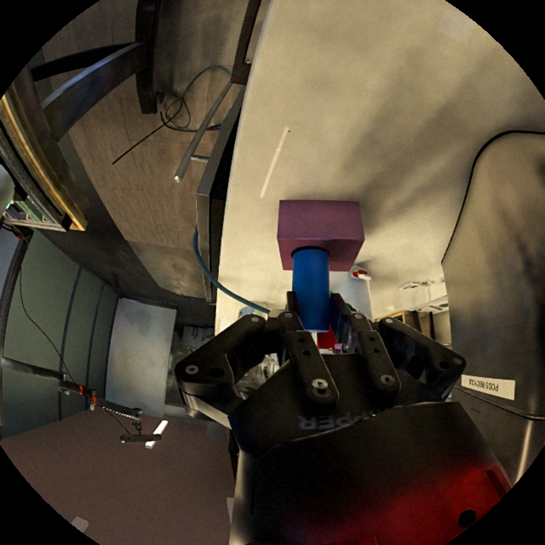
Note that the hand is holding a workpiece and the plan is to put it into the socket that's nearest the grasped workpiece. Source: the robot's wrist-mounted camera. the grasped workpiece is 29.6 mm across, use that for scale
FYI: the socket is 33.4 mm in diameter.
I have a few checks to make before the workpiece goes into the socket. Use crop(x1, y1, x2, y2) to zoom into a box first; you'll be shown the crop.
crop(230, 200, 380, 350)
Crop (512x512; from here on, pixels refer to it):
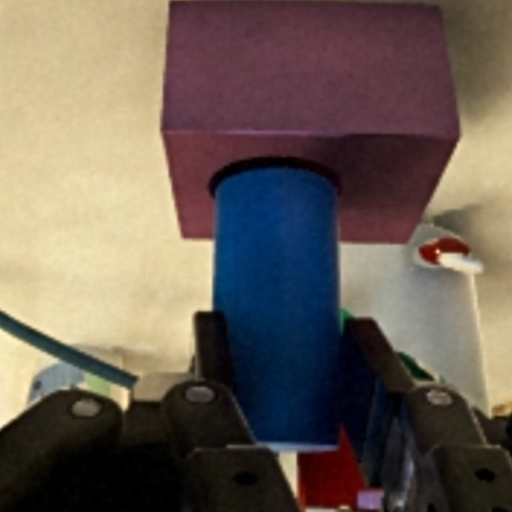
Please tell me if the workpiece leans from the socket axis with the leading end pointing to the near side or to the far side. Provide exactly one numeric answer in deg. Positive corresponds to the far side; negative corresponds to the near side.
-3
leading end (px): [276, 192]
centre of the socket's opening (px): [275, 188]
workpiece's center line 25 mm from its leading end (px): [276, 292]
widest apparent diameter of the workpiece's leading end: 122 px
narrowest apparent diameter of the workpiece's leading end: 49 px
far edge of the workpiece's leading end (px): [276, 215]
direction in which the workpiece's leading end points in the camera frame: [0.06, -0.94, 0.32]
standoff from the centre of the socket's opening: 2.1 mm
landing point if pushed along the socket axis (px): [276, 184]
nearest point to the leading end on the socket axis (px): [275, 196]
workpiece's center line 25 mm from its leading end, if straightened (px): [276, 291]
